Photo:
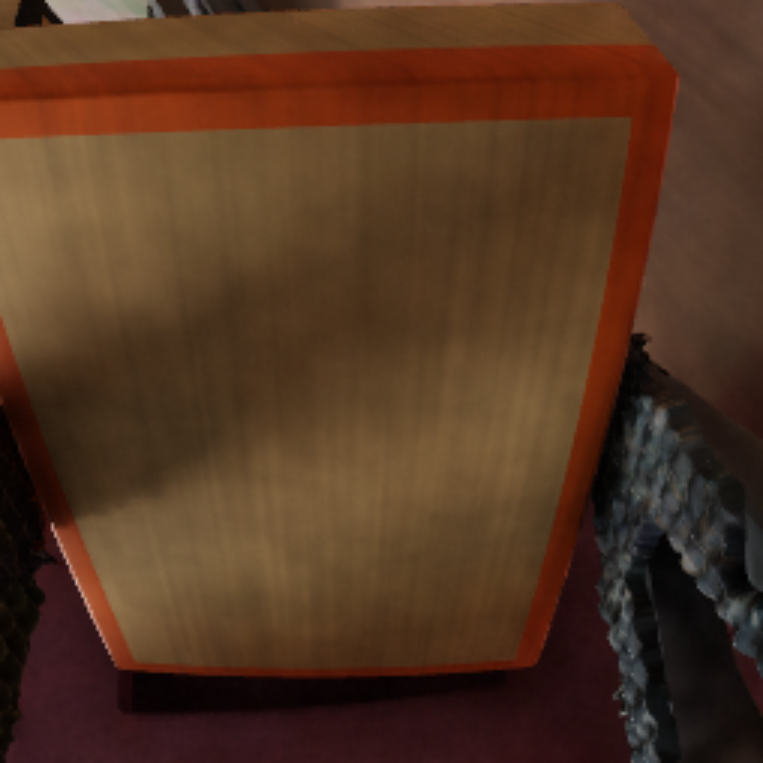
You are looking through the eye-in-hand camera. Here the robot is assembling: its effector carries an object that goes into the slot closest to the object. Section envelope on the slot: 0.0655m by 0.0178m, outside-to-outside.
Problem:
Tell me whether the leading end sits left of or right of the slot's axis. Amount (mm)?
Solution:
Right, 2.5 mm
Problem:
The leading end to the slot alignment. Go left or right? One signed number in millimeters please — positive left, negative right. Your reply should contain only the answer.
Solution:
2.5
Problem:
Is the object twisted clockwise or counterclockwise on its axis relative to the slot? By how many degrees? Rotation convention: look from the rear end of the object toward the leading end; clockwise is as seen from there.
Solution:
Clockwise, 5 degrees
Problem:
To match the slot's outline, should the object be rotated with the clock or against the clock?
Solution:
against
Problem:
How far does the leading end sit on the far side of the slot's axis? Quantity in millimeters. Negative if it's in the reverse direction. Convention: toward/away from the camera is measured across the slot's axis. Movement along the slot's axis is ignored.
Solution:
-0.4
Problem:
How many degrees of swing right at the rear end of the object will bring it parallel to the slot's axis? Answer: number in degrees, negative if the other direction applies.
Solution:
-2
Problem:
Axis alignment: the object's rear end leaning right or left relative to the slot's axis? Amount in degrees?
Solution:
Right, 2 degrees
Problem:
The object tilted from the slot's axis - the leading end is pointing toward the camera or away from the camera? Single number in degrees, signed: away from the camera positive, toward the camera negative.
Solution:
-11
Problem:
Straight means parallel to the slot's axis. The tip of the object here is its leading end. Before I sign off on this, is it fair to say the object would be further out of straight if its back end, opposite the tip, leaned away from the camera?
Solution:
Yes
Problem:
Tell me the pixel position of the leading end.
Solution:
(325,635)
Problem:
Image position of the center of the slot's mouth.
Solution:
(313,657)
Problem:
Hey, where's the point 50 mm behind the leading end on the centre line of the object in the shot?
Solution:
(309,423)
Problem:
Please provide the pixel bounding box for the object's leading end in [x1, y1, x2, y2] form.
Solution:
[114, 584, 538, 671]
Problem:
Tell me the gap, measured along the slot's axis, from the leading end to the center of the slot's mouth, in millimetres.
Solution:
12.3 mm
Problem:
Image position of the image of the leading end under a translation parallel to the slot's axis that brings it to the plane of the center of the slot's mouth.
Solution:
(328,657)
